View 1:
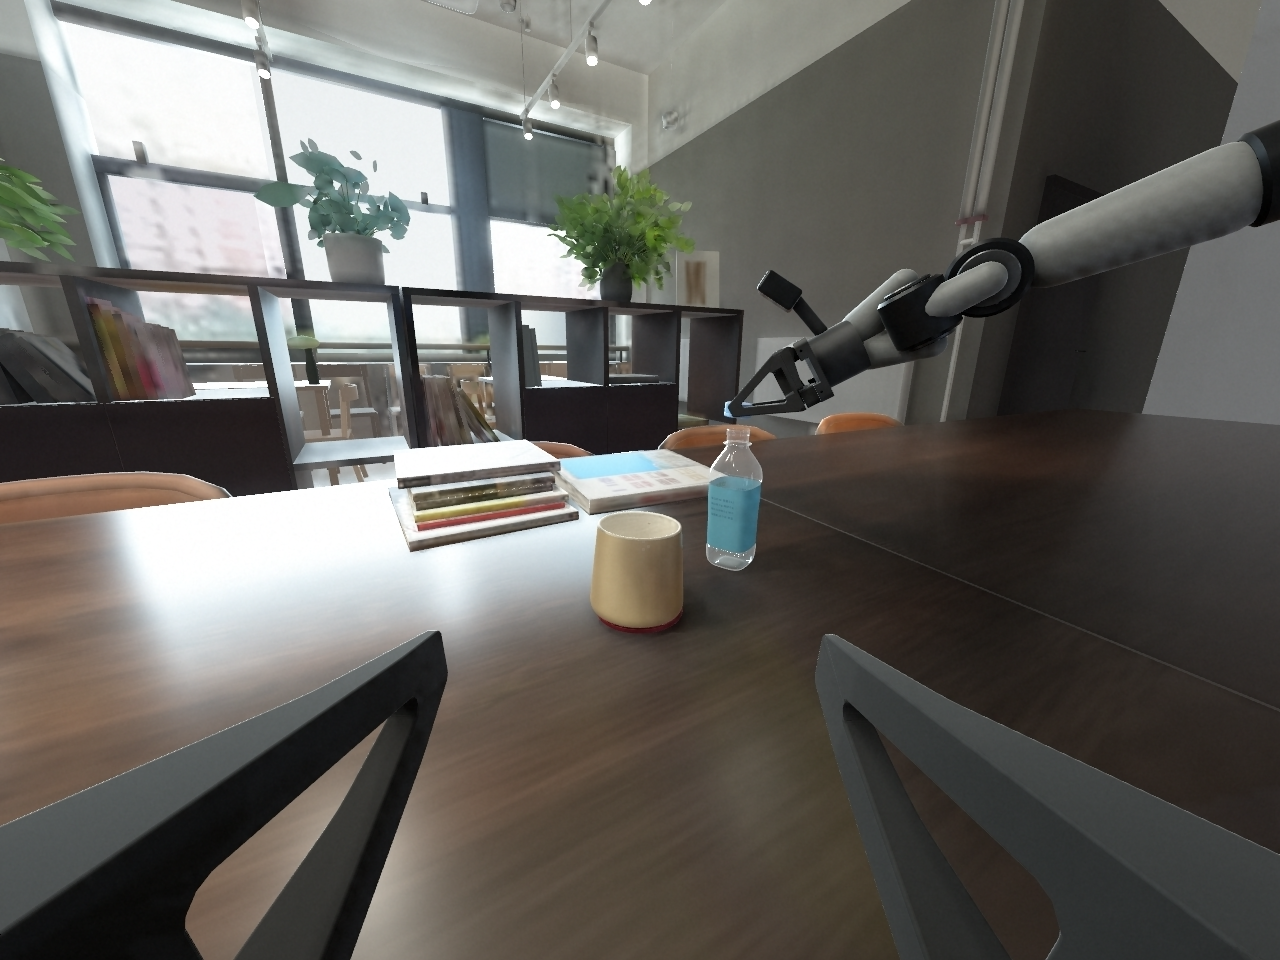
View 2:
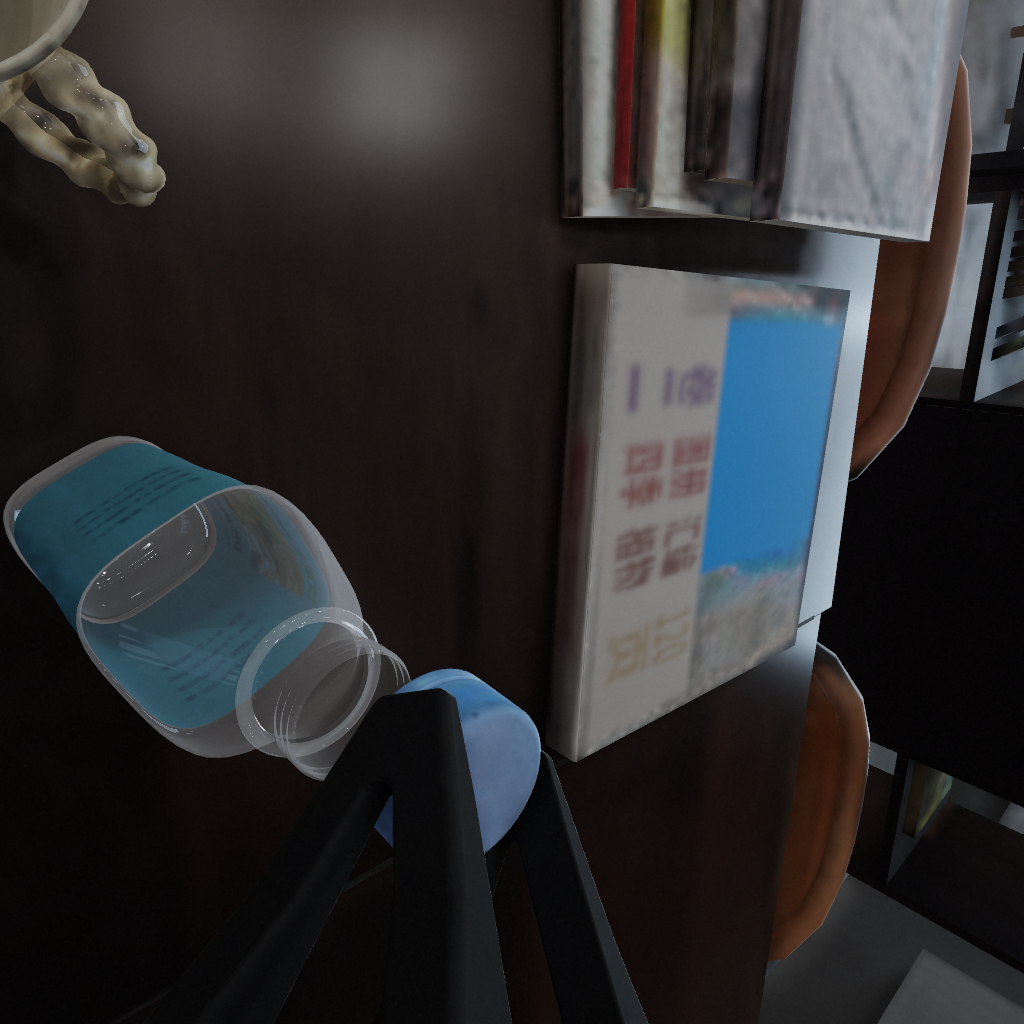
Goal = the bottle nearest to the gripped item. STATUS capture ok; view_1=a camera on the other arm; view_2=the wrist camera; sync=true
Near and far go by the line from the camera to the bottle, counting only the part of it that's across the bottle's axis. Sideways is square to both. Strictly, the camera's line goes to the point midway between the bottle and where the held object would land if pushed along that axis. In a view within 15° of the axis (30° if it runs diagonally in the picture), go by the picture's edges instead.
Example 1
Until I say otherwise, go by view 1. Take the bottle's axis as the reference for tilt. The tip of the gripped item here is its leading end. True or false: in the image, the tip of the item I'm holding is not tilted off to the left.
False
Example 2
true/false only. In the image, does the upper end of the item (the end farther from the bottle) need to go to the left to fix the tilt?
true
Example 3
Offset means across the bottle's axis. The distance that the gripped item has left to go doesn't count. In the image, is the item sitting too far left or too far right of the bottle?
Left
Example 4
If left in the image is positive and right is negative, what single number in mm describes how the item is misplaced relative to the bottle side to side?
+2 mm
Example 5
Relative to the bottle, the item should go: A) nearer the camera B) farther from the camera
A
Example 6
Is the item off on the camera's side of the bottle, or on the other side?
the other side
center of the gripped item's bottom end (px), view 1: (737, 416)
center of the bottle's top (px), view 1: (738, 429)
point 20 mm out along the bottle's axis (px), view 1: (739, 411)
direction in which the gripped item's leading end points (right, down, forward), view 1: [-0.07, 0.96, 0.28]
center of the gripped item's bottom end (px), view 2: (424, 745)
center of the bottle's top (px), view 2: (355, 715)
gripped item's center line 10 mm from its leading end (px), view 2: (457, 774)
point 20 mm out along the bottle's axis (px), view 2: (418, 765)
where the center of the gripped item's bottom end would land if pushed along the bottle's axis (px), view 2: (382, 714)
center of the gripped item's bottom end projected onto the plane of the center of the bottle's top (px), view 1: (736, 428)
